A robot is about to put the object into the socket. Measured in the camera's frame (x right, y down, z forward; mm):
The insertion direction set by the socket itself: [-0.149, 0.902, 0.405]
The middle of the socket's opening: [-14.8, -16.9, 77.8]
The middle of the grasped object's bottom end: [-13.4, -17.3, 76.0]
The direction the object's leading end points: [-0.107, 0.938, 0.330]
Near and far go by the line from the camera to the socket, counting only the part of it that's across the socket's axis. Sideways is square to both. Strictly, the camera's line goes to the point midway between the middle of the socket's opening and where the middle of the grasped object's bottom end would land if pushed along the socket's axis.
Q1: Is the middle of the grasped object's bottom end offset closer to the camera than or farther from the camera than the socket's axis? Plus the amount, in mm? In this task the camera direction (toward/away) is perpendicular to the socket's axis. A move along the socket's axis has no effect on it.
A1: closer, 1.6 mm
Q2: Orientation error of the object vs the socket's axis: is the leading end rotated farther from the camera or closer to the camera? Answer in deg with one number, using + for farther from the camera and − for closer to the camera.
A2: -5
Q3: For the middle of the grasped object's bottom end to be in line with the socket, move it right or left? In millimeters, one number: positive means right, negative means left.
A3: -1.0
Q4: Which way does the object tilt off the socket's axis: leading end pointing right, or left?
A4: right
